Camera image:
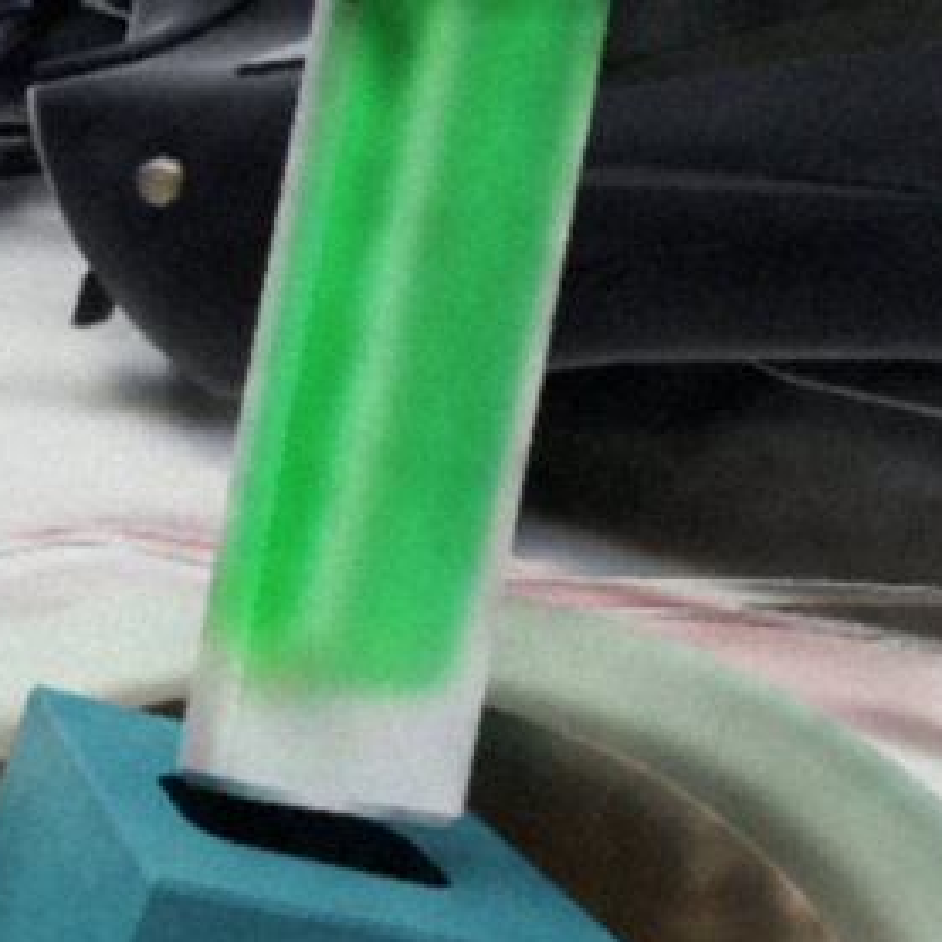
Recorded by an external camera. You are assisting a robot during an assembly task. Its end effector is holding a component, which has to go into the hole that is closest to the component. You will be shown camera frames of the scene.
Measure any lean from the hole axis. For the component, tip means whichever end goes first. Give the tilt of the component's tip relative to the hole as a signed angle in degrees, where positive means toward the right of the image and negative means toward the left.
+11°
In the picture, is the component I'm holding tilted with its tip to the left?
No
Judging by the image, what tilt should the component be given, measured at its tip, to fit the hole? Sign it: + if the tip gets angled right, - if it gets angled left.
-11°
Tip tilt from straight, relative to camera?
12° toward the camera.
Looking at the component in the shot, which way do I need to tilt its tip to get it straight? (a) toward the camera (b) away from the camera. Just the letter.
b
